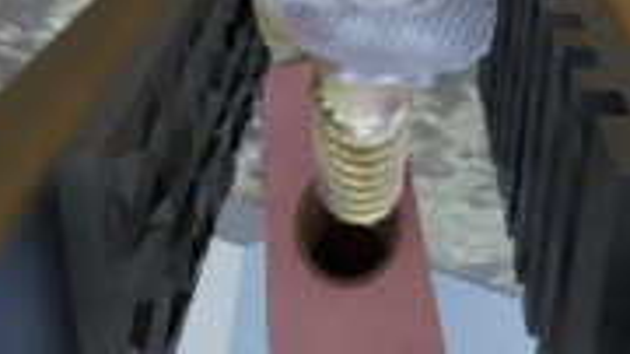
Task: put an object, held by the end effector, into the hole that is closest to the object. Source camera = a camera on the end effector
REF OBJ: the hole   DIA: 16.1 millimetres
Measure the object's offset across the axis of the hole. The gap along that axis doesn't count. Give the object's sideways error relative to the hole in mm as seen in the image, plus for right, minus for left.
+2 mm

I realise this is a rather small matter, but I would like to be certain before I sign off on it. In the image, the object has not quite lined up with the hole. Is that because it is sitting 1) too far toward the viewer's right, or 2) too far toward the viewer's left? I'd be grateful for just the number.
1

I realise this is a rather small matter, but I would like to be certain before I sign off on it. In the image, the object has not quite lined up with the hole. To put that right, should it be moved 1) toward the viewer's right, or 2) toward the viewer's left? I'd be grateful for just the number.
2

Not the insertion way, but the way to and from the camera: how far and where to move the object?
2 mm farther from the camera
